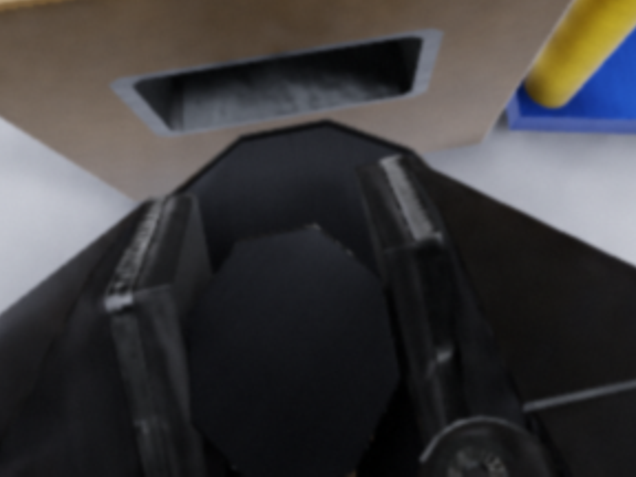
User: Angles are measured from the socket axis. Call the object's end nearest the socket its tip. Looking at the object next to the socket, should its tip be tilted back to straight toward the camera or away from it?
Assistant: Its tip should be tilted back away from the camera.
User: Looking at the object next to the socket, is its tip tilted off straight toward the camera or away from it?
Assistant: Its tip is tilted off toward the camera.
